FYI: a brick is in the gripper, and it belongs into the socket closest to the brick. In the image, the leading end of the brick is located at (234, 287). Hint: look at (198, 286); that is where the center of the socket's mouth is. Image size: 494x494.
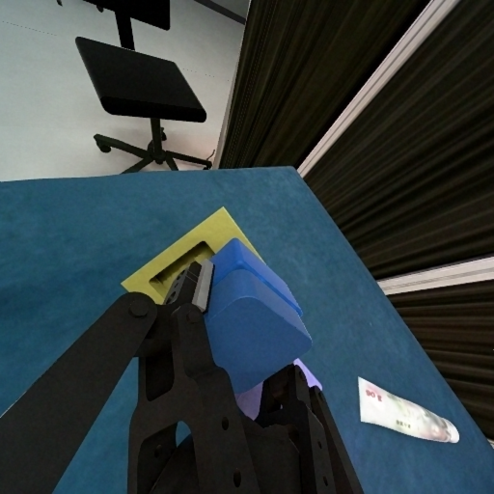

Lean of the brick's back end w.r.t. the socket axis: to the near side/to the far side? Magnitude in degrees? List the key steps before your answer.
Leading end at (234, 287)
50 mm back along its center line: (242, 350)
If it were straight, that would be at (236, 331)
The difference has a component of 20.5 px to the far side
At about 1.76 px/mm, that's 20.5 / 1.76 = 11.6 mm
Its back end leans asin(11.6 / 50) = 13° that way, so its leading end points to the near side
Answer: 13 deg to the far side

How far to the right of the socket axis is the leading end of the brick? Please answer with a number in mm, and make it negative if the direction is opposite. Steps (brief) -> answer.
Leading end at (234, 287), socket at (198, 286)
Gap along the axis ≈ 27.7 mm
Pushed straight in, it lands at (233, 275)
Its miss has a component of 31.8 px right
Scale that way ≈ 1.04 px/mm
Offset = 31.8 / 1.04 = 30.6 mm
Answer: 30.6

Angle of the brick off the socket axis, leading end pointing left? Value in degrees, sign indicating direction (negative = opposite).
7

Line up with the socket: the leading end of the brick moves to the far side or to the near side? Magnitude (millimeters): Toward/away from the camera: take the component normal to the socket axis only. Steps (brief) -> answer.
Leading end at (234, 287), socket at (198, 286)
Gap along the axis ≈ 27.7 mm
Pushed straight in, it lands at (233, 275)
Its miss has a component of 18.0 px to the near side
Scale that way ≈ 0.98 px/mm
Offset = 18.0 / 0.98 = 18.4 mm
Answer: 18.4 mm to the far side

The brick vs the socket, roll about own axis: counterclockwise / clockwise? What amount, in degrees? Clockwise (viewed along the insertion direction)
8 deg counterclockwise

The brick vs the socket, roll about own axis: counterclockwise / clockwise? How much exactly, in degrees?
8 deg counterclockwise
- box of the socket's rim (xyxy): [147, 239, 246, 329]
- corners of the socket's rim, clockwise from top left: (147, 281), (203, 239), (246, 291), (193, 329)
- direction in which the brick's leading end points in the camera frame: [-0.16, -0.43, 0.89]
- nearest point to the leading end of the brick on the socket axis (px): (191, 301)
